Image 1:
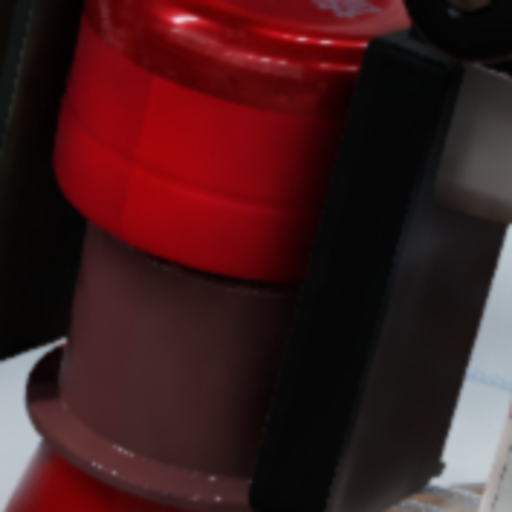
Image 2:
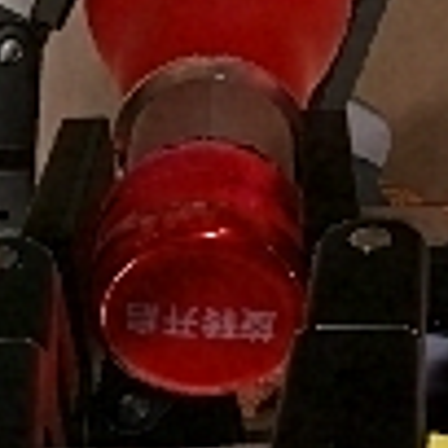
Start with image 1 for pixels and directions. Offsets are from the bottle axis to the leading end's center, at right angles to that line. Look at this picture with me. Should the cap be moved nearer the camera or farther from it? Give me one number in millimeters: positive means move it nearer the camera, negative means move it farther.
-1 mm
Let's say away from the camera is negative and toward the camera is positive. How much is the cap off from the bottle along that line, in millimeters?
+1 mm
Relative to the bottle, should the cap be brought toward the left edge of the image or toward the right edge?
It should be brought toward the right edge.
